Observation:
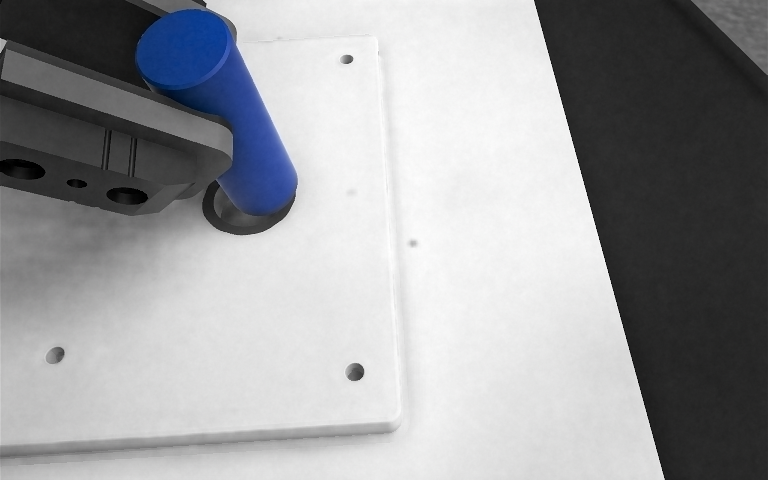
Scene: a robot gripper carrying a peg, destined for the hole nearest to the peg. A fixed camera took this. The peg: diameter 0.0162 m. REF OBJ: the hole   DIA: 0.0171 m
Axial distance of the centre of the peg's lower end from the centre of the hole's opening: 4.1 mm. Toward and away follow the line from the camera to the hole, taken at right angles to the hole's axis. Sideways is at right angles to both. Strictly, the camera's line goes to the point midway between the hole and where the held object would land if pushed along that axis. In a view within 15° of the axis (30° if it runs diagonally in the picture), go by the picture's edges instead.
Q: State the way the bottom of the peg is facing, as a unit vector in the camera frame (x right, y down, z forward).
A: [0.11, 0.38, 0.92]
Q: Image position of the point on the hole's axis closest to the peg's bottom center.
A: (245, 185)
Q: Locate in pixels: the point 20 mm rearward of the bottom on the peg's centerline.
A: (236, 139)
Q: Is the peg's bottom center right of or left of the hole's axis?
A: Right
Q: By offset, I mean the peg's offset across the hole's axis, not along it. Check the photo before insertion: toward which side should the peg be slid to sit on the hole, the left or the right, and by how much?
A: The left, 4.0 mm
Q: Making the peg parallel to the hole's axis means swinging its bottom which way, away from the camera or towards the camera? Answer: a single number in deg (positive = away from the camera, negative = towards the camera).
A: -9
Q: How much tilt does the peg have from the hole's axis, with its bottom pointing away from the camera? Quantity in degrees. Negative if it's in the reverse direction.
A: 9
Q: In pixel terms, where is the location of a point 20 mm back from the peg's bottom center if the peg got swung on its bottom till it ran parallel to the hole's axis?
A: (245, 124)
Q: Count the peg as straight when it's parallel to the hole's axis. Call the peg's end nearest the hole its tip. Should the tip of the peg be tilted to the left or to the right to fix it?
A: The tip should be tilted to the left.
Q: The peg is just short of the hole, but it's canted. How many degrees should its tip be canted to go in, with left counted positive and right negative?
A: +7°
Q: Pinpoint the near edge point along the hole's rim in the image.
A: (258, 224)
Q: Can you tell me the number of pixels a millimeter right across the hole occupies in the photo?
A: 4.3
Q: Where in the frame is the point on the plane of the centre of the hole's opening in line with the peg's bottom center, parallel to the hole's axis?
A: (267, 195)
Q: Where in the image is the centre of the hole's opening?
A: (249, 196)
